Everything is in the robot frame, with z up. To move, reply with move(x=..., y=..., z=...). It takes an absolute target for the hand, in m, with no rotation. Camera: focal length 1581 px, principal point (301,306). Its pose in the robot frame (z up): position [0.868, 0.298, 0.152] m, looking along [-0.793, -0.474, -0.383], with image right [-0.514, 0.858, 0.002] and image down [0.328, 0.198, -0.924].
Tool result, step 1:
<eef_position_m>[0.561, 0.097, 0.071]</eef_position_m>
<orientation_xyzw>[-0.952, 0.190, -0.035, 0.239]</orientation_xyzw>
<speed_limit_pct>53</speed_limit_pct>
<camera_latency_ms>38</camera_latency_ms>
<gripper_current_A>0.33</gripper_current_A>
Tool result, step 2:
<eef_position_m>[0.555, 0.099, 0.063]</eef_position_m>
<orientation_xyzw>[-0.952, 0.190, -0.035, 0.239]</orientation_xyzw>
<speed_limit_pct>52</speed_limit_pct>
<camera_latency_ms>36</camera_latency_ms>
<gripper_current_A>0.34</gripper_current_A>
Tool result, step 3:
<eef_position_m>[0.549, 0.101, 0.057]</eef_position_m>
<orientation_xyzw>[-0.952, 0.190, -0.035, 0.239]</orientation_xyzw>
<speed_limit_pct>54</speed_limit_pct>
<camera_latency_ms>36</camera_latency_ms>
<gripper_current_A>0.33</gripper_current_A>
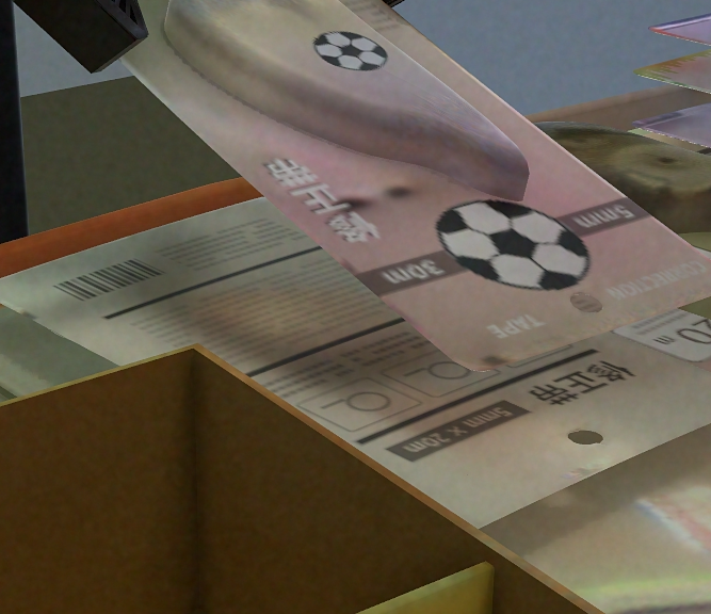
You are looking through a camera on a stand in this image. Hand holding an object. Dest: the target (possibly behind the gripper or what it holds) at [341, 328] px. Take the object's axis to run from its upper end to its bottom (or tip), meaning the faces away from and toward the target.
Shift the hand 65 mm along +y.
move(x=0.549, y=0.166, z=0.057)
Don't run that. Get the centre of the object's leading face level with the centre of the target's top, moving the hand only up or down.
move(x=0.549, y=0.101, z=0.019)
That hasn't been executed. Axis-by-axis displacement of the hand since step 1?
[-0.012, 0.004, -0.014]
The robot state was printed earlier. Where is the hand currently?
[0.549, 0.101, 0.057]
